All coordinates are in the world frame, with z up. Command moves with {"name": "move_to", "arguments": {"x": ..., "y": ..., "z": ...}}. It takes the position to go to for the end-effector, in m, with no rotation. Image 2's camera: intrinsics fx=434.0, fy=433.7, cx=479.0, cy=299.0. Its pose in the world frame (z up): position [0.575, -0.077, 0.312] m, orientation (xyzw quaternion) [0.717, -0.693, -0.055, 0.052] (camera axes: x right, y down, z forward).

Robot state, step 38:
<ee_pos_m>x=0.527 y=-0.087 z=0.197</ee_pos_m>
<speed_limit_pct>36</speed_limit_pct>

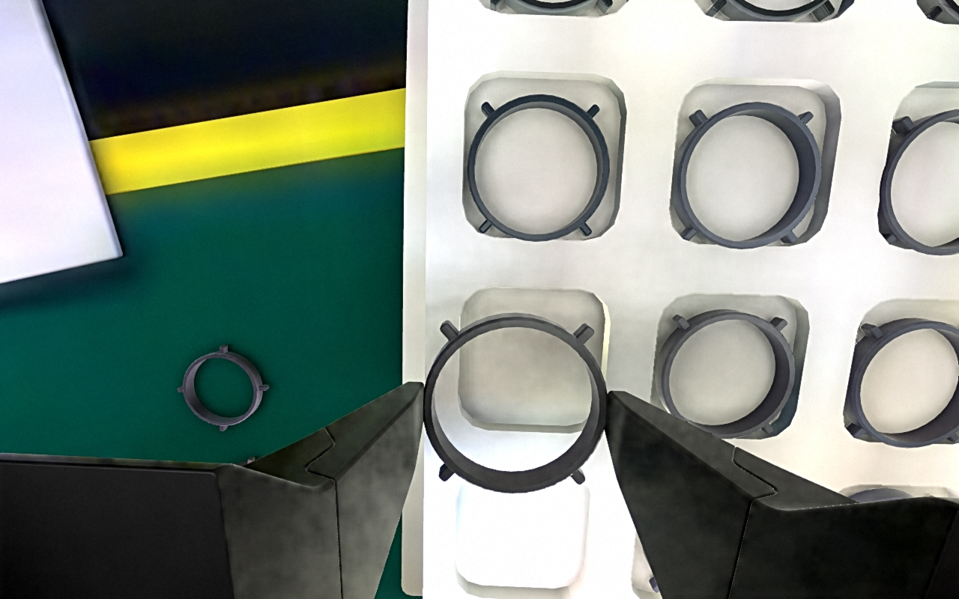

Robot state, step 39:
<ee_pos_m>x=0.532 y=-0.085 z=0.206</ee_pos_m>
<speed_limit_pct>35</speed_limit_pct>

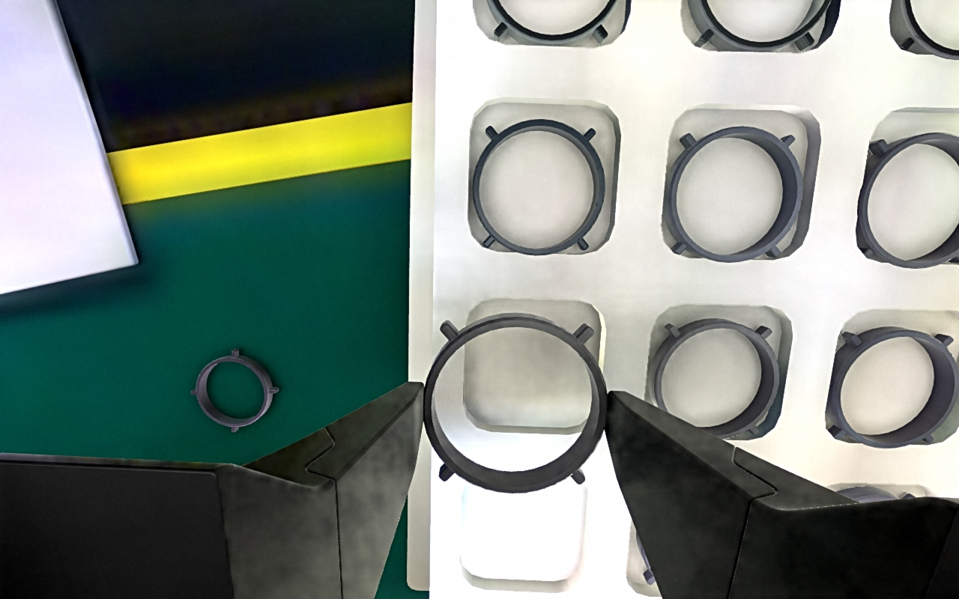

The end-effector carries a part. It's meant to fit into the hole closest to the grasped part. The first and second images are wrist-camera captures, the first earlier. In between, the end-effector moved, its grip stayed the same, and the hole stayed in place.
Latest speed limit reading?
35%

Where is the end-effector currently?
x=0.532 y=-0.085 z=0.206
